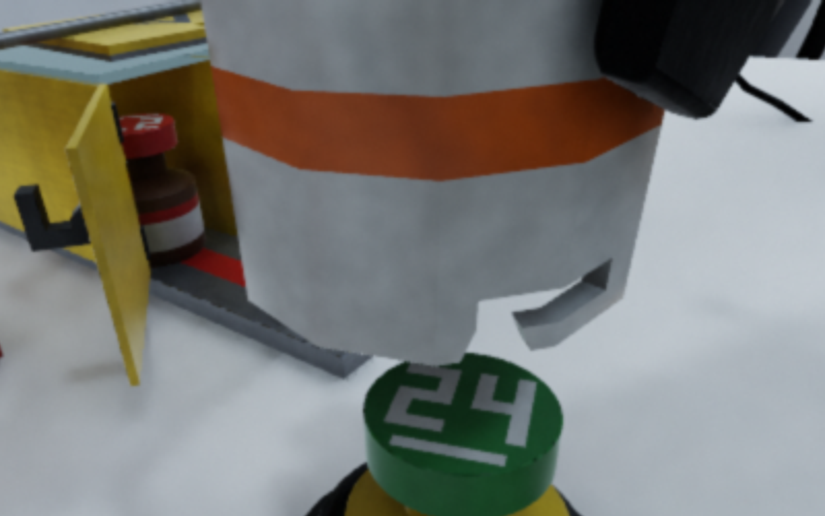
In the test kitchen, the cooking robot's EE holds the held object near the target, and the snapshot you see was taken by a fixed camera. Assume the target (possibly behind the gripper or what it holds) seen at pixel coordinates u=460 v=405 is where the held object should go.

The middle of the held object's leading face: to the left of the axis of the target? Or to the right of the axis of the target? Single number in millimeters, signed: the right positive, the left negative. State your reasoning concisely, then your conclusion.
Lower end at (427, 249), target at (460, 405)
Gap along the axis ≈ 22.5 mm
Pushed straight on, it lands at (426, 359)
Its miss has a component of 35.8 px to the left
Scale that way ≈ 5.7 px/mm
Offset = 35.8 / 5.7 = 6.3 mm
So: -6.3
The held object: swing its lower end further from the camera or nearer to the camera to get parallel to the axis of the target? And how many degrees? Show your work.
Lower end at (427, 249)
30 mm back along its center line: (431, 64)
If it were straight, that would be at (429, 61)
The difference has a component of 2.4 px nearer to the camera
At about 1.38 px/mm, that's 2.4 / 1.38 = 1.7 mm
Its top leans asin(1.7 / 30) = 3° that way, so its lower end points further from the camera
So: Nearer, 3°
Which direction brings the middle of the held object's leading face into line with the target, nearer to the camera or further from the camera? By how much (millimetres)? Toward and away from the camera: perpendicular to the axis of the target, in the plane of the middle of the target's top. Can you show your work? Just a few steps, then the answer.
Lower end at (427, 249), target at (460, 405)
Gap along the axis ≈ 22.5 mm
Pushed straight on, it lands at (426, 359)
Its miss has a component of 45.1 px further from the camera
Scale that way ≈ 3.34 px/mm
Offset = 45.1 / 3.34 = 13.5 mm
So: Nearer, 13.5 mm
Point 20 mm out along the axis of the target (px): (465, 302)
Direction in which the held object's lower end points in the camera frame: [0.06, 0.81, 0.58]
